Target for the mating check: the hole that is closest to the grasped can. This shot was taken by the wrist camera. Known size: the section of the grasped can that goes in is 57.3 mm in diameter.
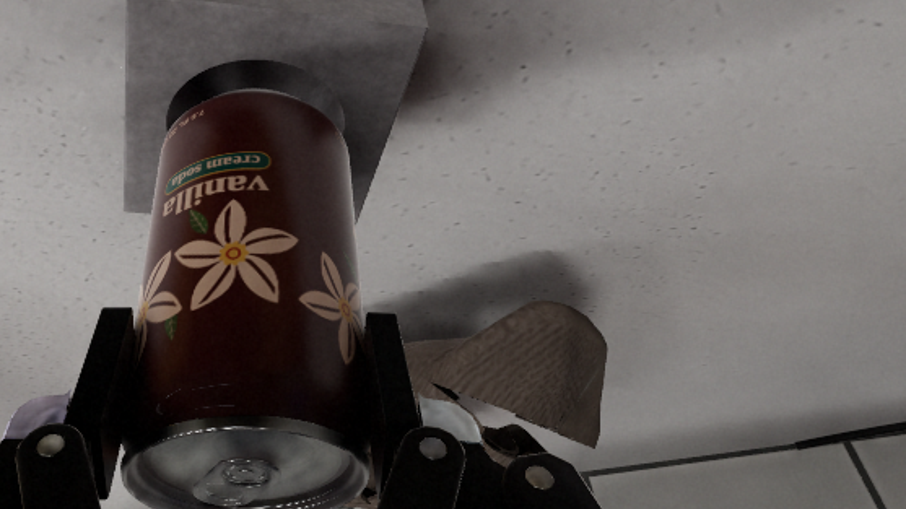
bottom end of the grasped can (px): (256, 143)
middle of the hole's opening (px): (255, 127)
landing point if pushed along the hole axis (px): (256, 118)
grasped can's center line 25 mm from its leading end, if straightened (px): (255, 205)
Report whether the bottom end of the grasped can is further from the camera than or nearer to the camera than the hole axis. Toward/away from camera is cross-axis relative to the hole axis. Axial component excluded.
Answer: nearer
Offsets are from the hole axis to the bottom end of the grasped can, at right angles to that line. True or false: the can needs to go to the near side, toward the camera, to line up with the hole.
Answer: False
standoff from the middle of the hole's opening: 11.2 mm
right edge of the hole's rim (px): (344, 128)
